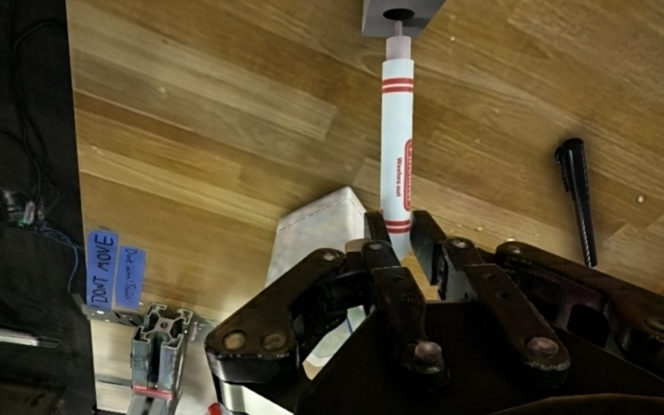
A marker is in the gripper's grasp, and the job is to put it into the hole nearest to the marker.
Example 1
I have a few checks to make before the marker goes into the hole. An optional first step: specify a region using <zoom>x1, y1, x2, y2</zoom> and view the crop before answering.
<zoom>320, 0, 450, 130</zoom>
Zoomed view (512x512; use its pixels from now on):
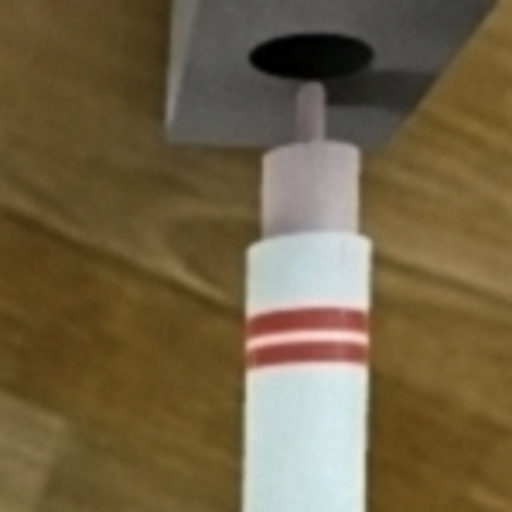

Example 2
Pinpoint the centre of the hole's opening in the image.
(311, 57)

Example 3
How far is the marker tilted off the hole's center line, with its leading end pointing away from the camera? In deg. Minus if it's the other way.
-0.7

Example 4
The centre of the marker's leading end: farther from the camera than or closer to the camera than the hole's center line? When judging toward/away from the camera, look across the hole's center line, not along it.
farther

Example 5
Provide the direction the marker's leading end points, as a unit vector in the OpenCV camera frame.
[-0.02, -0.98, -0.20]

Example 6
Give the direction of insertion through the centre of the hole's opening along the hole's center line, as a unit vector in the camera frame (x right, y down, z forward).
[0.04, -0.98, -0.20]

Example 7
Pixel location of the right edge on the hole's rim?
(375, 56)

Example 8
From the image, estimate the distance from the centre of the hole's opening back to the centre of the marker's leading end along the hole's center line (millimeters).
0.0 mm

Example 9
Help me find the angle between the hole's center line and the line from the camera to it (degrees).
71.1°

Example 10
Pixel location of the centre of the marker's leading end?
(311, 81)

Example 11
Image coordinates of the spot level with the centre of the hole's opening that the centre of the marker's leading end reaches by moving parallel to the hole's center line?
(311, 81)

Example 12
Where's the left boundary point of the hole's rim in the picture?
(248, 58)
